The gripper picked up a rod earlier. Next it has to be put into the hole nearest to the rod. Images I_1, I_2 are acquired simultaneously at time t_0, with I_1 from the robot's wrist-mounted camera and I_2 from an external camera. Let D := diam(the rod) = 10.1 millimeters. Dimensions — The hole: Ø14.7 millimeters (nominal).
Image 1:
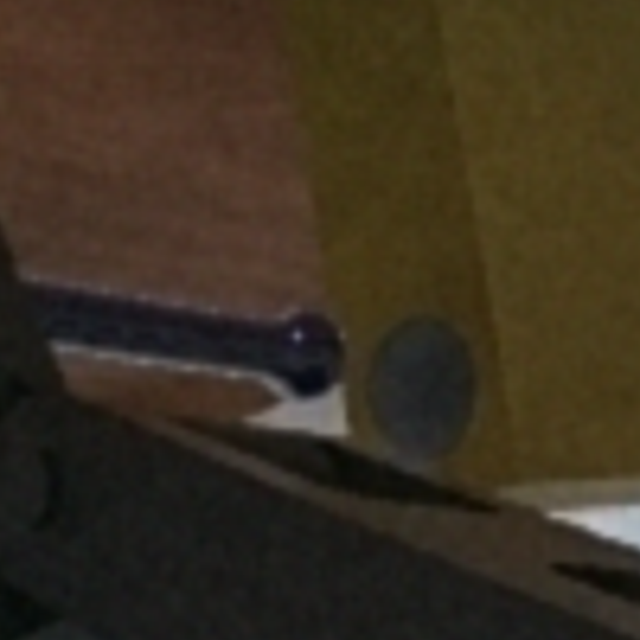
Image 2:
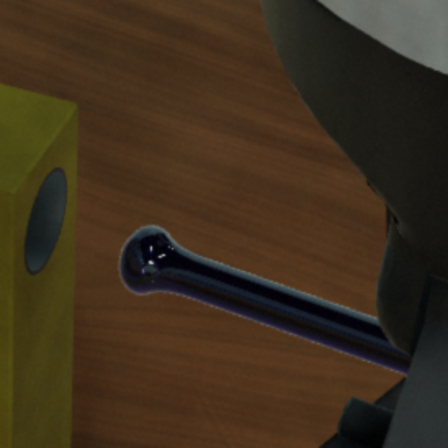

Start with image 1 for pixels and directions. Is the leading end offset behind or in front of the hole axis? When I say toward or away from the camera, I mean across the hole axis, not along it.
Behind
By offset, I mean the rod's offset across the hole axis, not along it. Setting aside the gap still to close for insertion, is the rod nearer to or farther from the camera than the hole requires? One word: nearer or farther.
farther
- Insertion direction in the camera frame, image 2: [-0.91, -0.24, 0.33]
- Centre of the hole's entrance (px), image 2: (45,221)
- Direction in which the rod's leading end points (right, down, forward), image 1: [0.67, 0.22, 0.71]
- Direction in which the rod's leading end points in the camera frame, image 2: [-0.90, -0.32, 0.30]
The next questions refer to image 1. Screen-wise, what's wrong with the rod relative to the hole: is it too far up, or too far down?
It's too far up on the screen.
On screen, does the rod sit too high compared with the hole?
Yes
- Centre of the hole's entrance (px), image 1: (420,389)
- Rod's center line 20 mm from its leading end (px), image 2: (251,296)
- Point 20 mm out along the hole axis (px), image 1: (291,387)
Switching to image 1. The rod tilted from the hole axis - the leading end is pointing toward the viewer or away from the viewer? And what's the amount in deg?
1° away
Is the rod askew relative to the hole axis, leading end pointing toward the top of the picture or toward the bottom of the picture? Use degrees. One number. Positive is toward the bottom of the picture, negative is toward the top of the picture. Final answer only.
5
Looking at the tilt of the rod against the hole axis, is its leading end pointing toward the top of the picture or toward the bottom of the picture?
Down
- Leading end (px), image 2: (122,251)
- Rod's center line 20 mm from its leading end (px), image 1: (191,337)
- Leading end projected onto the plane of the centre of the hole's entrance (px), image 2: (52,232)
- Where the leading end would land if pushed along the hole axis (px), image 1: (398,361)
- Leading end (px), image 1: (329,358)
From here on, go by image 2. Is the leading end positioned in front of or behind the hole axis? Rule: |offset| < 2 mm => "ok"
Behind
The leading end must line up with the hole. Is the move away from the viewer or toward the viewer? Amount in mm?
4 mm toward
